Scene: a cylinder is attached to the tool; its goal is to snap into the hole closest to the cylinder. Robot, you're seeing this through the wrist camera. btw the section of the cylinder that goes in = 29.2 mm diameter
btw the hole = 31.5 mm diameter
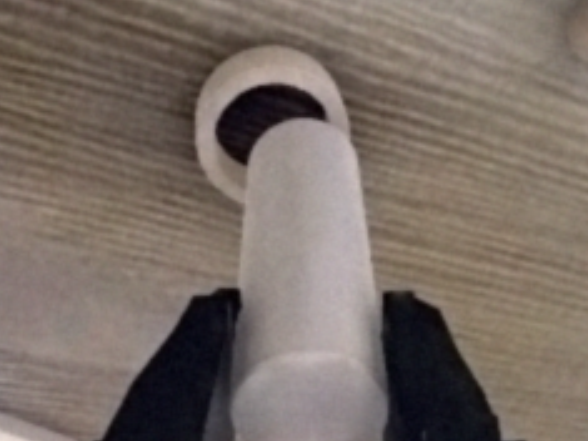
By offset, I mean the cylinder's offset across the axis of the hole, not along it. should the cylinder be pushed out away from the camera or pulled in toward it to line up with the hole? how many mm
pulled in toward the camera, 8 mm
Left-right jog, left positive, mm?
6 mm
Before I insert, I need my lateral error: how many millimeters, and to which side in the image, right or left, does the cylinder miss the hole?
6 mm, right
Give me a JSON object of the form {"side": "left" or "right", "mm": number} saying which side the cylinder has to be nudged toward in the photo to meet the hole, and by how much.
{"side": "left", "mm": 6}
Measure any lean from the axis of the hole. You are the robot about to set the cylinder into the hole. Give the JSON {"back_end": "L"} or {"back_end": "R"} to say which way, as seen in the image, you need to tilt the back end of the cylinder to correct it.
{"back_end": "R"}
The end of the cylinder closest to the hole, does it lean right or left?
It leans right.
